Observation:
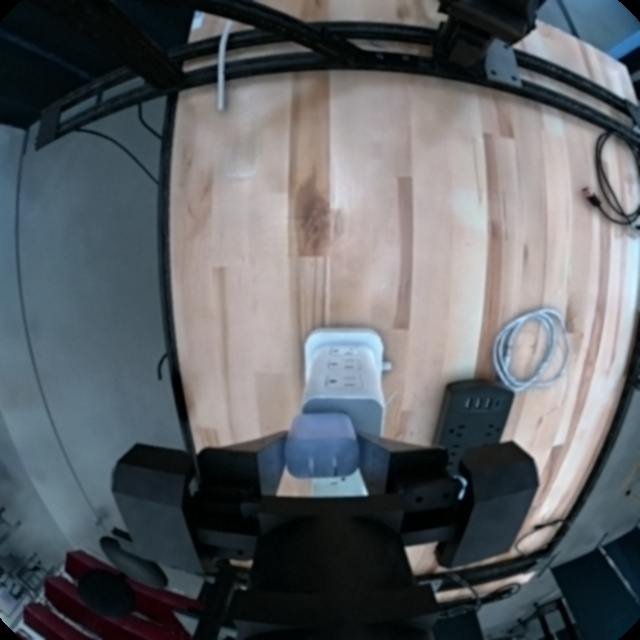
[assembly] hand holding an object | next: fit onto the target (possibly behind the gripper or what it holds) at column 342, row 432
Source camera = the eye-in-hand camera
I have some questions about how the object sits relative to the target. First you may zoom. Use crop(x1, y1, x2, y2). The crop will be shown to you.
crop(220, 350, 430, 560)
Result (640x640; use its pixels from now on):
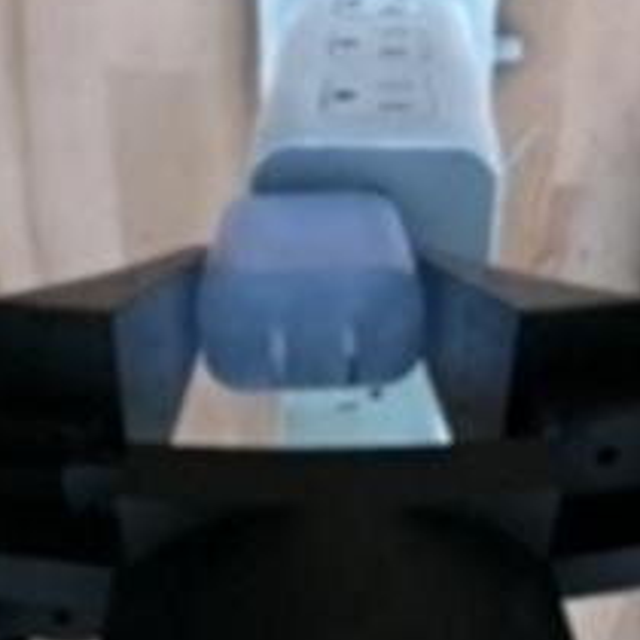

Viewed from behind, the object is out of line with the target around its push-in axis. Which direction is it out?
Counterclockwise

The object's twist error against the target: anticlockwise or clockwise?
The twist error is anticlockwise.

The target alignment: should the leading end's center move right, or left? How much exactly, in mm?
15.1 mm right

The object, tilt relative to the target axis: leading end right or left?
Left

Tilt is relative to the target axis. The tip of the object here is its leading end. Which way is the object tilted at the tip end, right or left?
Left

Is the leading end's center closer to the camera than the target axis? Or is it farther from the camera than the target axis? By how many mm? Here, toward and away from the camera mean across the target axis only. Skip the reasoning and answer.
4.6 mm closer

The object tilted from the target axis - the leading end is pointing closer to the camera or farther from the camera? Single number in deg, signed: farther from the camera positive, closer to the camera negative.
11
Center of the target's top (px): (372, 251)
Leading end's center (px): (307, 247)
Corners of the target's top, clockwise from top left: (242, 138), (507, 142), (486, 346), (251, 341)
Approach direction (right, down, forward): [0.08, -0.22, 0.97]
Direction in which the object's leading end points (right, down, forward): [-0.02, -0.03, 1.00]
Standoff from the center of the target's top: 7.1 mm
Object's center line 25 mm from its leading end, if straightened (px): (298, 311)
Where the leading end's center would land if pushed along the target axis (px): (310, 230)
